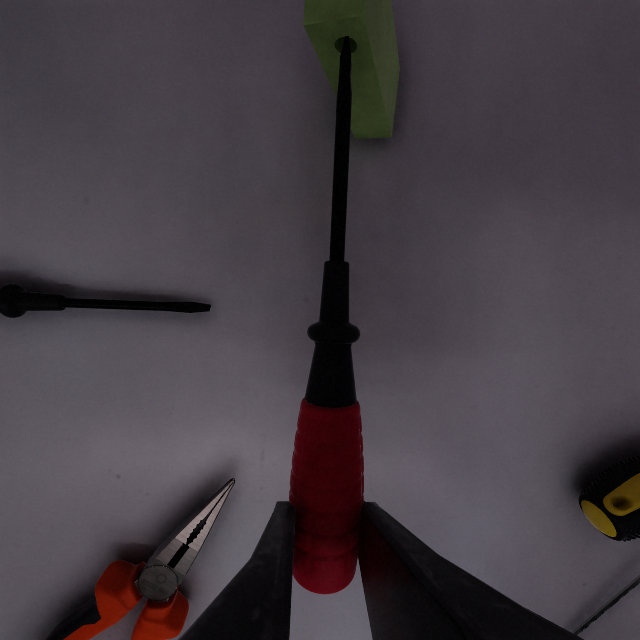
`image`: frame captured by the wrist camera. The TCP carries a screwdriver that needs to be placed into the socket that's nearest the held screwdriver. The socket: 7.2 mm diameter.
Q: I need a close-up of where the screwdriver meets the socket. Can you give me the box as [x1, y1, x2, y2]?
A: [250, 0, 430, 180]
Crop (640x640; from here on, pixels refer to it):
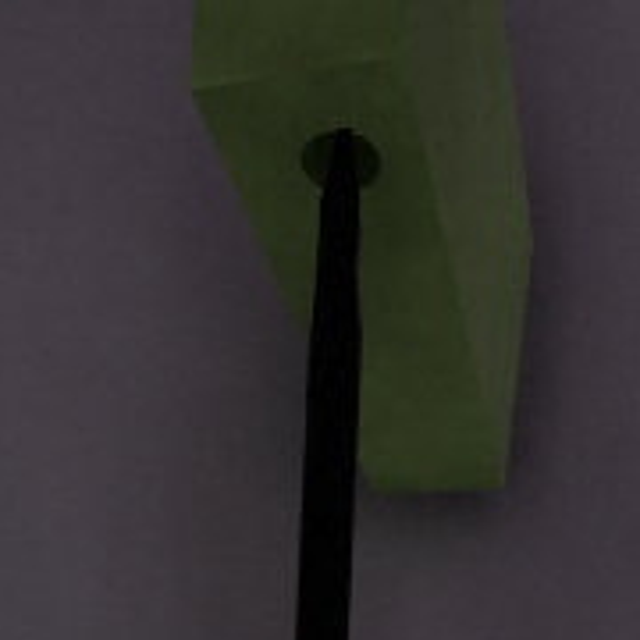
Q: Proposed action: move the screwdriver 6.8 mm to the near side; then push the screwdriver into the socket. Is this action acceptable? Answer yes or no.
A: No. That move goes the wrong way. Swing the screwdriver's back end 4 degrees left, pivoting on its leading end. Shift the screwdriver 6.8 mm to the far side. Then slide it straight in.
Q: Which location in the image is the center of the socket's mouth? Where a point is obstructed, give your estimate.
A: (340, 162)
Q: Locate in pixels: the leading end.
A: (344, 133)
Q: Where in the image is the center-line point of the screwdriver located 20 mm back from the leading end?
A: (333, 381)
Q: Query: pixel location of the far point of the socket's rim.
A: (337, 192)
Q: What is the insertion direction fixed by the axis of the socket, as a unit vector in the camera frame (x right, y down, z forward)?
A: [0.10, -0.99, -0.08]
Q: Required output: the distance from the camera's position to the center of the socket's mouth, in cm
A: 13.5 cm
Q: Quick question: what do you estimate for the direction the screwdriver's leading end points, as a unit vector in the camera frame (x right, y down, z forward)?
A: [0.04, -1.00, -0.05]
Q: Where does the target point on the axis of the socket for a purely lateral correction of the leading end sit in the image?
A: (337, 192)
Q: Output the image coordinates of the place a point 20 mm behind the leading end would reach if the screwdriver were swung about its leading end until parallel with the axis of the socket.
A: (318, 385)
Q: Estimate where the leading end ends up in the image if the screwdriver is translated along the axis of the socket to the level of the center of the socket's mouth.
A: (348, 100)
